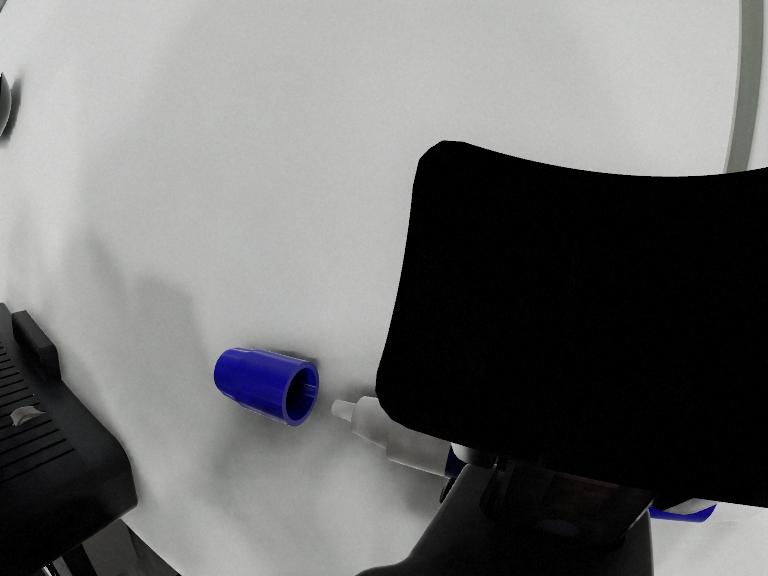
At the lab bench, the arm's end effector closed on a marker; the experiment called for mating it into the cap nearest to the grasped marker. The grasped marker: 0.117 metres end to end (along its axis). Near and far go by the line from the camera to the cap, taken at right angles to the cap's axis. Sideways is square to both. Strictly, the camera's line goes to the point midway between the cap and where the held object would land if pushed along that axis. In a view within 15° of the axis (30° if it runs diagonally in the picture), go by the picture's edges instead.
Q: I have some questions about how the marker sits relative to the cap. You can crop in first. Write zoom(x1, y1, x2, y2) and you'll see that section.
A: zoom(260, 280, 460, 480)
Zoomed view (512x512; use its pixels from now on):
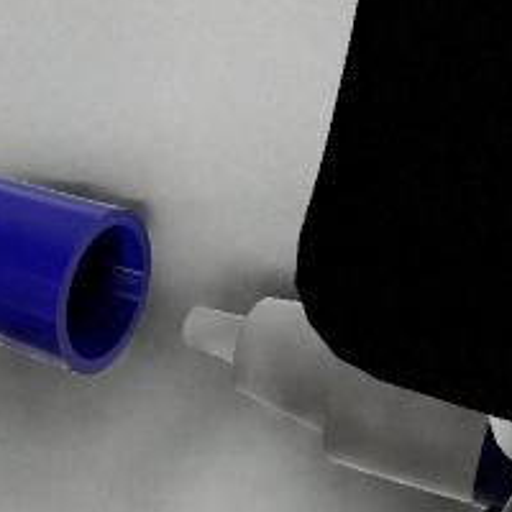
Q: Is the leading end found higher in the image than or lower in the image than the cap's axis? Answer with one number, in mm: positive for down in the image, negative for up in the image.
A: +0.6
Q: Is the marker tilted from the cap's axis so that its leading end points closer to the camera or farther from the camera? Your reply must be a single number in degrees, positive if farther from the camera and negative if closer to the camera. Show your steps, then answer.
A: If it were straight, the marker would be seen about 66° from end-on
It's seen about 66° from end-on
Its tail end leans 66 - 66 = 0°
Answer: 0
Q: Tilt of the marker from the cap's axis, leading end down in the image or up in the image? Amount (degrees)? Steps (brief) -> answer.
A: Leading end at (192, 324)
20 mm back along its center line: (374, 381)
If it were straight, that would be at (376, 374)
The difference has a component of 7.5 px down in the image
At about 10.22 px/mm, that's 7.5 / 10.22 = 0.7 mm
Its tail end leans asin(0.7 / 20) = 2° that way, so its leading end points up in the image
Answer: 2 deg up
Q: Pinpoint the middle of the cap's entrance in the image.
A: (106, 292)
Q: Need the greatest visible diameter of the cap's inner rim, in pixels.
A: 139
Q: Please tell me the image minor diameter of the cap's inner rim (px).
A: 69
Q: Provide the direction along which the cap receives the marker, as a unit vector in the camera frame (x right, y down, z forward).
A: [-0.92, -0.14, 0.36]
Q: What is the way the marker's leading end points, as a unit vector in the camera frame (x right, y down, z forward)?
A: [-0.91, -0.17, 0.37]
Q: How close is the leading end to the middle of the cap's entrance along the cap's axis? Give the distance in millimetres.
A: 9.8 mm
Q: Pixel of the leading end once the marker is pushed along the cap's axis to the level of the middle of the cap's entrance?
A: (112, 300)
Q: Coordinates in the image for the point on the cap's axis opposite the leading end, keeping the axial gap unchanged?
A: (187, 317)
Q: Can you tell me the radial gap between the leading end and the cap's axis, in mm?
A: 1.8
